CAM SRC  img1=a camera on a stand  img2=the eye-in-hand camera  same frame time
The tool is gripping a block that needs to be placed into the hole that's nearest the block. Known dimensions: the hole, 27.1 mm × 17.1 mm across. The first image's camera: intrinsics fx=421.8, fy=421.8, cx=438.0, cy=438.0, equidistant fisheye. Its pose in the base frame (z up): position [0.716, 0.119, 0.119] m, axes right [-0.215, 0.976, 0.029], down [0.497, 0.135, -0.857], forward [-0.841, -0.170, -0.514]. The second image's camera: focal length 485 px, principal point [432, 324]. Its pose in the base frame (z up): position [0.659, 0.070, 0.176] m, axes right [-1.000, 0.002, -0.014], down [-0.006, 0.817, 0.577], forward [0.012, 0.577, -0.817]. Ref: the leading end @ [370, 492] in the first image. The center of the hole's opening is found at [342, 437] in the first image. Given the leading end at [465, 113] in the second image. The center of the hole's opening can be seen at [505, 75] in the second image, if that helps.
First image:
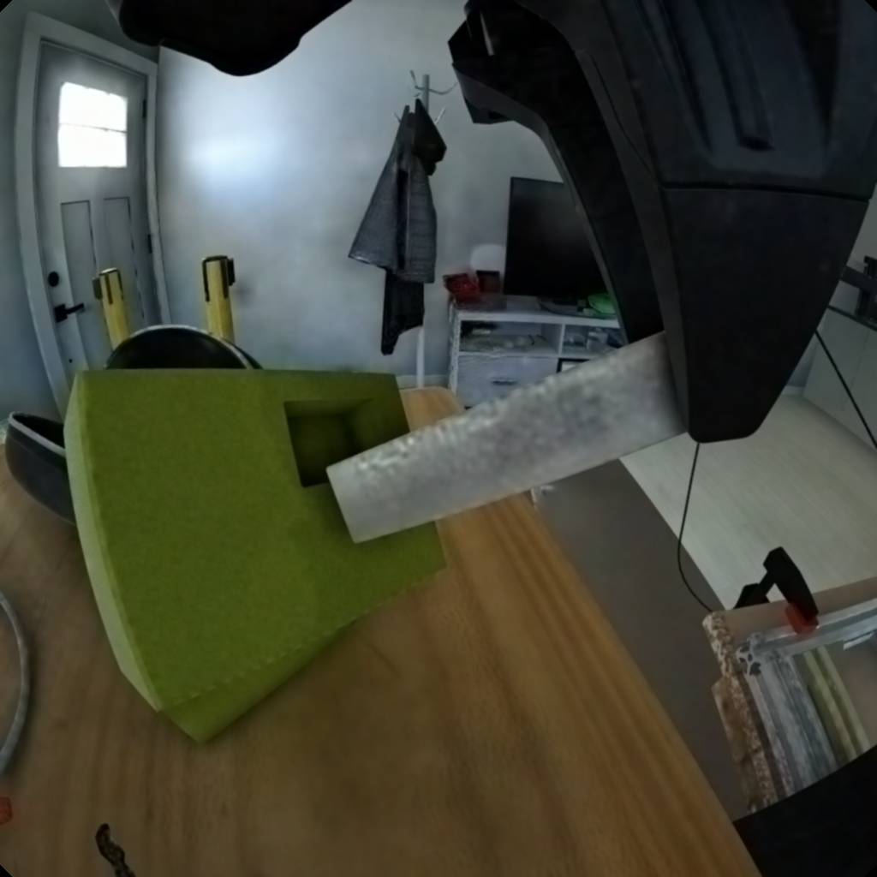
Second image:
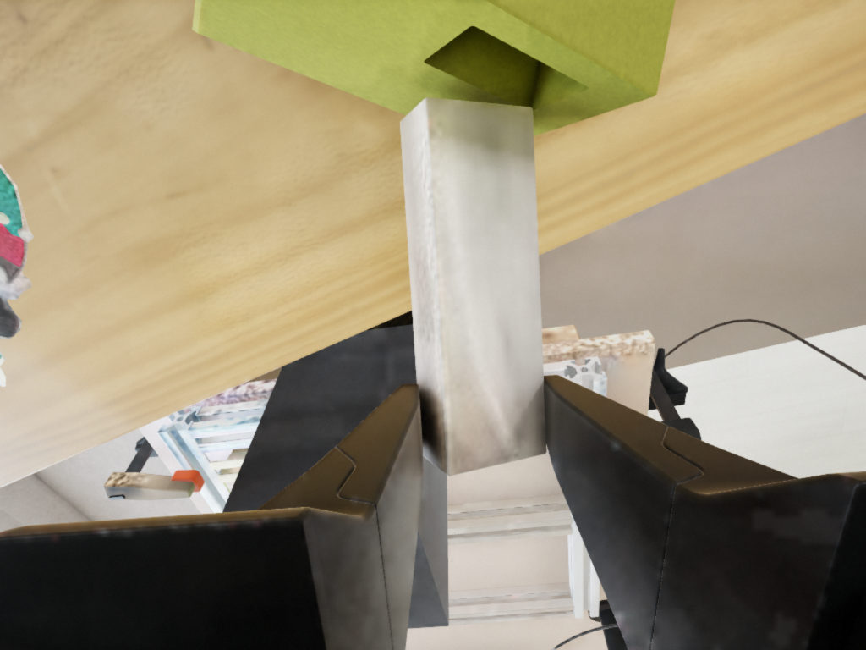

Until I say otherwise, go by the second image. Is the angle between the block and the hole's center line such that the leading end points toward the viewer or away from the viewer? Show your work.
If it were straight, the block would be seen about 68° from end-on
It's seen about 72° from end-on
Its back end leans 72 - 68 = 4° away from the viewer, so its leading end points toward the viewer
Final answer: Toward

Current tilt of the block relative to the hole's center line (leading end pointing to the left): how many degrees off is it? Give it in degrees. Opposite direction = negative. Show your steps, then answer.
Leading end at [465, 113]
50 mm back along its center line: [477, 347]
If it were straight, that would be at [422, 345]
The difference has a component of 54.4 px to the right
At about 4.58 px/mm, that's 54.4 / 4.58 = 11.9 mm
Its back end leans asin(11.9 / 50) = 14° that way, so its leading end points to the left
Final answer: +14

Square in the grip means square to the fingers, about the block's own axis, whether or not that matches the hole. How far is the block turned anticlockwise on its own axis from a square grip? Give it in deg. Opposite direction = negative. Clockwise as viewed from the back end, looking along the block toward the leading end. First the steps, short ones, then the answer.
Across its leading end, its midline runs from [410, 109] to [514, 117]
Square in the fingers, that would run from [407, 117] to [523, 110]
So it's rolled about 22° clockwise
Final answer: -22

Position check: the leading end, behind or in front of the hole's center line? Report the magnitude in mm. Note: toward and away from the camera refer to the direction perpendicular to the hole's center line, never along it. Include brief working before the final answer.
The second image: leading end at [465, 113], hole at [505, 75]
The first image: leading end at [370, 492], hole at [342, 437]
Let g be the gap along the axis, d the offset away from the second image's camera, and s the offset to the right in the second image
s ≈ -6.6 mm
In the second image it looks 8.3 mm out along the axis: 0.9 g + 0.44 d + 0.02 s = 8.3
In the first image it looks 12.2 mm across the axis (down is positive): 0.95 d - 0.32 s = 12.2
Solving: g = 4.2 mm, d = 10.6 mm
Final answer: Behind, 10.6 mm

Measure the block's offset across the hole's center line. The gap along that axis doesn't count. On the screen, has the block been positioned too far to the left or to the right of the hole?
It has been positioned too far to the left.

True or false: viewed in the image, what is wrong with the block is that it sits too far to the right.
False

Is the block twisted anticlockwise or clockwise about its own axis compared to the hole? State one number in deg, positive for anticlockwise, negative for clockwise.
+6

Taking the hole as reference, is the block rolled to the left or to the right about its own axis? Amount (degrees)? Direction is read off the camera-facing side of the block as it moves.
Left, 6°
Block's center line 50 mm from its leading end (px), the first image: [615, 401]
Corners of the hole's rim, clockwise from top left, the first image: [282, 401], [375, 398], [394, 467], [302, 487]
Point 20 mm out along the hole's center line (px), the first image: [413, 408]
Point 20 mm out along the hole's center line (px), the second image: [486, 180]
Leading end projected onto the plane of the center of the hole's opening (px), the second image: [468, 94]
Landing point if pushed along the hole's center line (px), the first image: [356, 495]
